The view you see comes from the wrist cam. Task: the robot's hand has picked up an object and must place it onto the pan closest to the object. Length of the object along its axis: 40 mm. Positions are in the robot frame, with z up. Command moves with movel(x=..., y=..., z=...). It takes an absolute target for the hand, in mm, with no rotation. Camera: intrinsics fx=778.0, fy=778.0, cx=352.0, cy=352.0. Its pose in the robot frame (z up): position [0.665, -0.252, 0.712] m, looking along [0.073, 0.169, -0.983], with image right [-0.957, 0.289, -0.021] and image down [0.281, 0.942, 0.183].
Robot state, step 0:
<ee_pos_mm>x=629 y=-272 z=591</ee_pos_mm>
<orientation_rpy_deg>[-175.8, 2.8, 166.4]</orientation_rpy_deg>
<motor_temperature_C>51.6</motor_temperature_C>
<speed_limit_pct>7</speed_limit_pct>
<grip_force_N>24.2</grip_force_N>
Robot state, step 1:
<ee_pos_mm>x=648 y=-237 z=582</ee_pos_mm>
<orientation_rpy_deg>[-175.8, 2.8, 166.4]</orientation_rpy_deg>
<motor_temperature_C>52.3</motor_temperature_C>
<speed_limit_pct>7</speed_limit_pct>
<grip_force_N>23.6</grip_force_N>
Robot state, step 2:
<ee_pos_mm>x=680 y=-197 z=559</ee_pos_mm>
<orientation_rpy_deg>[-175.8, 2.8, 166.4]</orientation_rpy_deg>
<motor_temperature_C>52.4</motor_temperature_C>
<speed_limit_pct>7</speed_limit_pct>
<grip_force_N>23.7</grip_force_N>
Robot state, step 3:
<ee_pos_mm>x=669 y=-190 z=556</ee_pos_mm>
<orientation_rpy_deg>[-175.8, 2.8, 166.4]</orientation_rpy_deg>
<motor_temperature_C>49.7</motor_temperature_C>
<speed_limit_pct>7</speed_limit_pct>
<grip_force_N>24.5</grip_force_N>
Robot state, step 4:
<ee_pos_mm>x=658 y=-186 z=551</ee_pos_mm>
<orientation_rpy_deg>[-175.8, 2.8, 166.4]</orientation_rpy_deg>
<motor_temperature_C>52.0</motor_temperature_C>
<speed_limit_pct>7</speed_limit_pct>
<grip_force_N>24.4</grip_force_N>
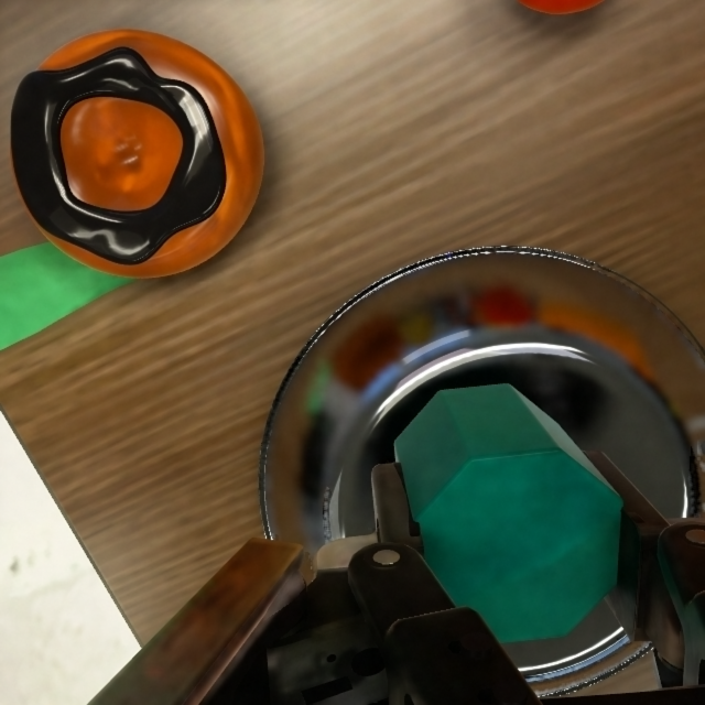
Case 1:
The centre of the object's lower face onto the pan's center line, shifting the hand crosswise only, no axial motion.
movel(x=654, y=-162, z=551)
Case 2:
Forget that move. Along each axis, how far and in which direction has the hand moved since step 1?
x=10 y=51 z=-31
